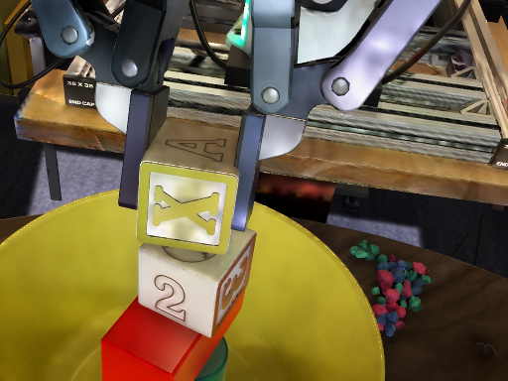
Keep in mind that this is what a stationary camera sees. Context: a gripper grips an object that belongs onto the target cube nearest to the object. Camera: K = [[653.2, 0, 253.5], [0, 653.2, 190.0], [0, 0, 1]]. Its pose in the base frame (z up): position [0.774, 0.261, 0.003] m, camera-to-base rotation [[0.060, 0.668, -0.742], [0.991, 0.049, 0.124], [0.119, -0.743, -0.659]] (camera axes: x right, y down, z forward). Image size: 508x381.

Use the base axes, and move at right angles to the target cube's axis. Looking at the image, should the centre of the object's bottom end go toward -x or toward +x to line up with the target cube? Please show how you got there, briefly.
Move to the right ≈ 4.3 mm, along [0.05, 1.00, 0.00]
Move further from the camera ≈ -1.3 mm, along [-1.00, 0.05, 0.00]
x: 4.3 × 0.05 + -1.3 × -1.0 = 1.5 mm
Answer: +x
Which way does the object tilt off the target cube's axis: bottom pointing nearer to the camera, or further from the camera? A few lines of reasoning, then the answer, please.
Bottom at (187, 223)
30 mm back along its center line: (196, 144)
If it were straight, that would be at (193, 153)
The difference has a component of 10.4 px further from the camera
At about 2.0 px/mm, that's 10.4 / 2.0 = 5.2 mm
Its top leans asin(5.2 / 30) = 10° that way, so its bottom points nearer to the camera
Answer: nearer
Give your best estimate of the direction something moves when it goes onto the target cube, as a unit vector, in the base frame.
[0.00, 0.00, -1.00]
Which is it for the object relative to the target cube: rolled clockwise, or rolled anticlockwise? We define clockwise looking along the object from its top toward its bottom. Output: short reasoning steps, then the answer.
Across its bottom, its midline runs from (144, 216) to (230, 229)
Matched to the target cube, that would run from (150, 208) to (226, 238)
So it's rolled about 22° anticlockwise
Answer: anticlockwise
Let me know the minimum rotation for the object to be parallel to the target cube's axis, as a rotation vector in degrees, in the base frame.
[2, 10, 0]
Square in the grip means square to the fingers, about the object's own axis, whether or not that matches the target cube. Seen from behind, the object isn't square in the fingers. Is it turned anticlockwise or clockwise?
anticlockwise
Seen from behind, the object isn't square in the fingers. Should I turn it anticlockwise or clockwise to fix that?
clockwise
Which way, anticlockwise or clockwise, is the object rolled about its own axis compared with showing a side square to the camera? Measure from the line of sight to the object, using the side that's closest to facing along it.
clockwise
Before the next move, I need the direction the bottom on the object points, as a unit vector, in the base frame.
[0.17, -0.04, -0.98]
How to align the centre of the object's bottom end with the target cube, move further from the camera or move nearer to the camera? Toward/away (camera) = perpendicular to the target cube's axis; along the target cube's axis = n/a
nearer
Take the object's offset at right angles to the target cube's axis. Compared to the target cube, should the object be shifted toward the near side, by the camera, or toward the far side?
Toward the near side, 1.3 mm.
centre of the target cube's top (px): (199, 238)
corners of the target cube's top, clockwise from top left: (183, 197), (258, 230), (218, 285), (137, 248)
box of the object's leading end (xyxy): [135, 193, 234, 256]
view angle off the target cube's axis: 44 deg
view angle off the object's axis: 55 deg
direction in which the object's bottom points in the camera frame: [-0.14, 0.84, 0.52]
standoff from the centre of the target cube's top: 5.9 mm
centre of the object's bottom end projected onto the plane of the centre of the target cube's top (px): (187, 235)
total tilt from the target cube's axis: 10 deg
